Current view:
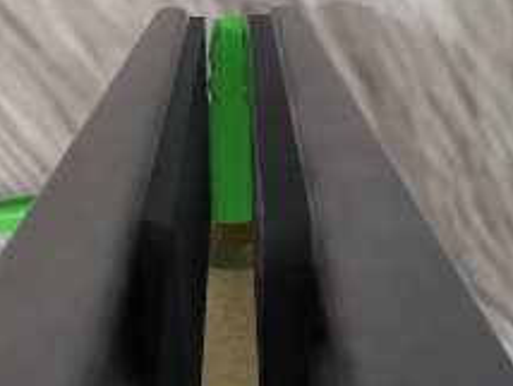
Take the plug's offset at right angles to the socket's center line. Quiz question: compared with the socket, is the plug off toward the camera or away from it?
Toward it
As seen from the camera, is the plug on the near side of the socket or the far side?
near
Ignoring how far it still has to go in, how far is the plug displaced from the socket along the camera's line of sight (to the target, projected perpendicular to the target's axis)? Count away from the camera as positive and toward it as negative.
-4.2 mm
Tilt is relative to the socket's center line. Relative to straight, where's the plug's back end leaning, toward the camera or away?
It's leaning away from the camera.
